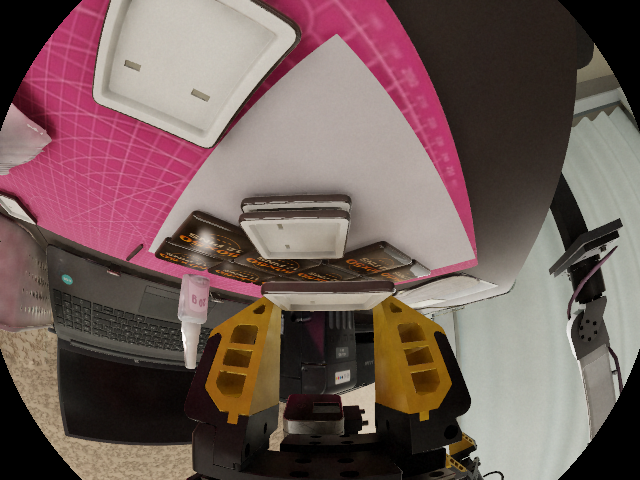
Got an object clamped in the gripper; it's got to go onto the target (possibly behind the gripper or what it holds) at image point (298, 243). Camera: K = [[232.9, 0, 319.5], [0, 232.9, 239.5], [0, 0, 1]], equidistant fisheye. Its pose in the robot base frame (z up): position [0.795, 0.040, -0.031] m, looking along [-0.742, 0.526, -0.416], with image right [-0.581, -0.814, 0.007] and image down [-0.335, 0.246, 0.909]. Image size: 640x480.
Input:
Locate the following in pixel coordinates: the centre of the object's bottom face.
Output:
(327, 291)
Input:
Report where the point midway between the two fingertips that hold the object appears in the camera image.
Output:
(327, 295)
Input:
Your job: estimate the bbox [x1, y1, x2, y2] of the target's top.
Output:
[234, 217, 352, 260]
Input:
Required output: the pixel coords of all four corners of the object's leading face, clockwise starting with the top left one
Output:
(264, 277), (391, 276), (368, 298), (285, 299)
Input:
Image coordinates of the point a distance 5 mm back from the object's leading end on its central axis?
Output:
(327, 301)
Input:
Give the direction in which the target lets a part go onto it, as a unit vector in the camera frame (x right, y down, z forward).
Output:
[-0.01, -0.91, 0.42]
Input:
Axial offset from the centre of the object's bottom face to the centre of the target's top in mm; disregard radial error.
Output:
26.0 mm
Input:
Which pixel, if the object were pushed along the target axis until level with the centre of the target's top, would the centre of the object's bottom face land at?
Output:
(326, 239)
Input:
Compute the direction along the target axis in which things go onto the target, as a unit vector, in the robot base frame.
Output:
[0.00, 0.00, -1.00]
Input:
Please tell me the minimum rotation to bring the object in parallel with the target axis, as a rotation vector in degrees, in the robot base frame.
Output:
[0, 0, 0]
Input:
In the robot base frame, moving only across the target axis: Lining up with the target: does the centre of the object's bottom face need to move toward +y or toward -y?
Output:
+y
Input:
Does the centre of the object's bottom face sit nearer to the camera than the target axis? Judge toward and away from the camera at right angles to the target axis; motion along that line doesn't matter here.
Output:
yes
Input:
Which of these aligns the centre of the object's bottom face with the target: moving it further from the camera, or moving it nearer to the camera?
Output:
further
